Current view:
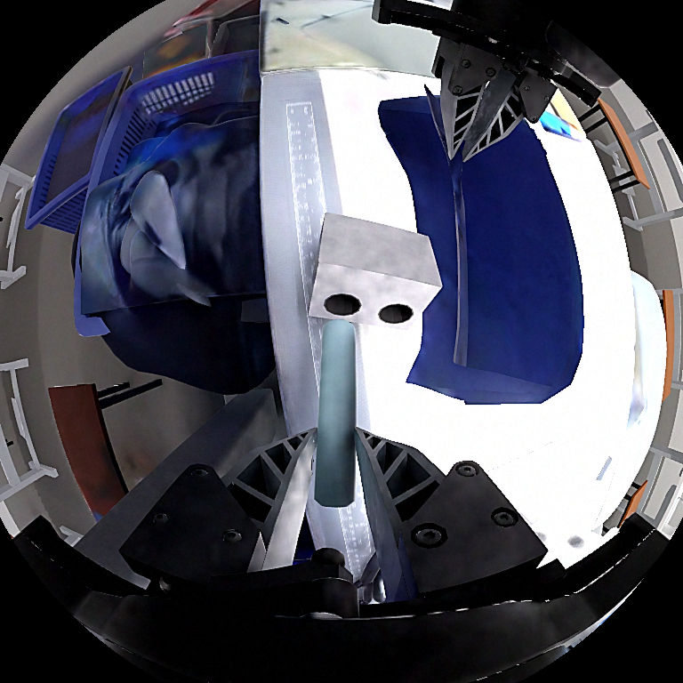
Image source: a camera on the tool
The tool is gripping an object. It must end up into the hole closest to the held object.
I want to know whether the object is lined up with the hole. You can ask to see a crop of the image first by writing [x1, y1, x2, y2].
[250, 260, 430, 440]
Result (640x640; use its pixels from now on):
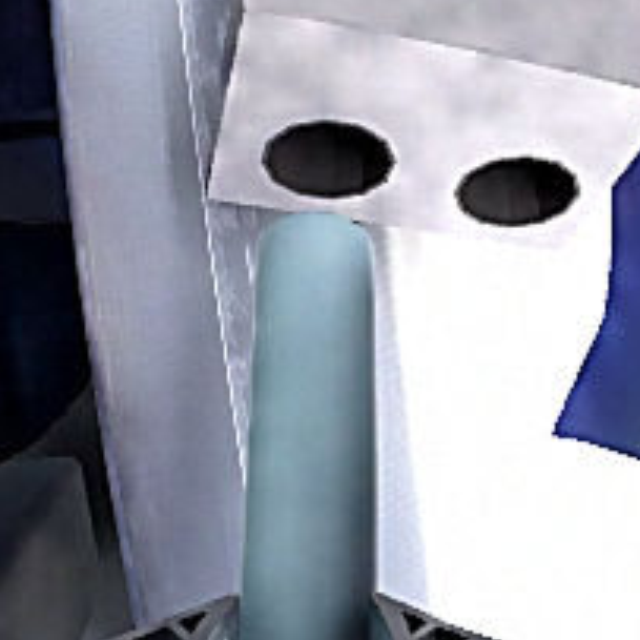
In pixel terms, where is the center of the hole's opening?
(328, 161)
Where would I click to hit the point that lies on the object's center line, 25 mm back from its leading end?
(311, 379)
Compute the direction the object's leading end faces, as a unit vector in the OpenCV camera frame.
[0.02, -0.87, 0.50]
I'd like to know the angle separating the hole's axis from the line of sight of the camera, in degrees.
52.9
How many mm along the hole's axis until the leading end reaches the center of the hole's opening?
12.2 mm
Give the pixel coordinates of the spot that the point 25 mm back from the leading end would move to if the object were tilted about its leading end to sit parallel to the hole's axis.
(308, 379)
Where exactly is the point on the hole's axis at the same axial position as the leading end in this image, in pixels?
(325, 225)
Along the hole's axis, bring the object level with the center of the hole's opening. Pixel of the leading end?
(318, 167)
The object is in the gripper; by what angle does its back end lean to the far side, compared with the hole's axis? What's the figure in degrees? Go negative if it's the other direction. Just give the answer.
-0.5
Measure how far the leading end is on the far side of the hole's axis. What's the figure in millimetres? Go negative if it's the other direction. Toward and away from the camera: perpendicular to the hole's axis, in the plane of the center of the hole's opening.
1.6
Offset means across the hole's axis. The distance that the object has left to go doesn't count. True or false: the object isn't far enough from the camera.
False
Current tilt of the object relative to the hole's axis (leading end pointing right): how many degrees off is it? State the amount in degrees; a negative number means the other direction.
-0.9
